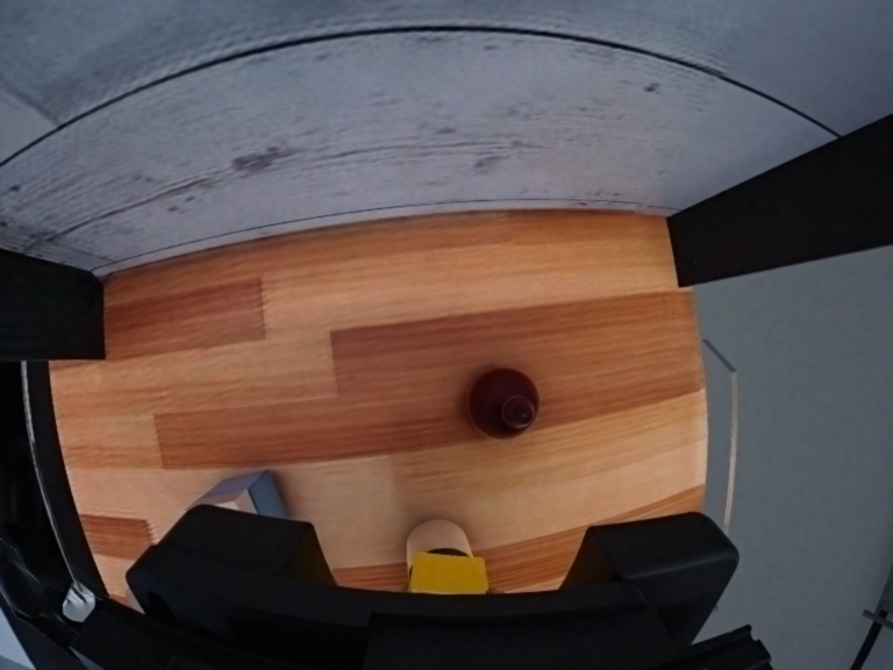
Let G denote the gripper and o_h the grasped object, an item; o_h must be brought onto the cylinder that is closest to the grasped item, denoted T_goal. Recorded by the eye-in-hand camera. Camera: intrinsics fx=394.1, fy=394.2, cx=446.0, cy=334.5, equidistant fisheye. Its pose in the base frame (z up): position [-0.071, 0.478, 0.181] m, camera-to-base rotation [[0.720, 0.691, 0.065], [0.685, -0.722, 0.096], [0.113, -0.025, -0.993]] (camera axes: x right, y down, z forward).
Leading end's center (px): [445, 582]
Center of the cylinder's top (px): [443, 575]
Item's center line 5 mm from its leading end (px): [445, 589]
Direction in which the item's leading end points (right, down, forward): [0.00, 0.04, 1.00]
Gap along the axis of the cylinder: 0.7 cm
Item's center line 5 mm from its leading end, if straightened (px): [447, 589]

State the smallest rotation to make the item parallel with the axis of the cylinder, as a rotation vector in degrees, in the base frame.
[-4, 5, 0]

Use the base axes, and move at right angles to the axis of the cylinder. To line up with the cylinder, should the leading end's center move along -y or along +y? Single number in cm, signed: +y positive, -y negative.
-0.1

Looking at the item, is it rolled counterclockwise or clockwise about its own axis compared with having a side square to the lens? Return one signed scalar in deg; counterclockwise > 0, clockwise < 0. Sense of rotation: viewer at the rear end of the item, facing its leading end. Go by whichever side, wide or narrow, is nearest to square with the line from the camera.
-6

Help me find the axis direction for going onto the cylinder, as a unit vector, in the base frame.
[0.00, 0.00, -1.00]

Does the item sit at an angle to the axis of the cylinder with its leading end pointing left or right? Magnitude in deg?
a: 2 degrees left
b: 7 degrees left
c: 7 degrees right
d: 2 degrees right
c

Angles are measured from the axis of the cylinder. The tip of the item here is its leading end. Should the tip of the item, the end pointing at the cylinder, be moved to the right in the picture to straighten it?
No

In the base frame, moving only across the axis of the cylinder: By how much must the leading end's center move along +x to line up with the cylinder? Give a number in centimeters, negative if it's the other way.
0.0

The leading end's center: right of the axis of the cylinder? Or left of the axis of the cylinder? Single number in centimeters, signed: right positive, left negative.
0.0
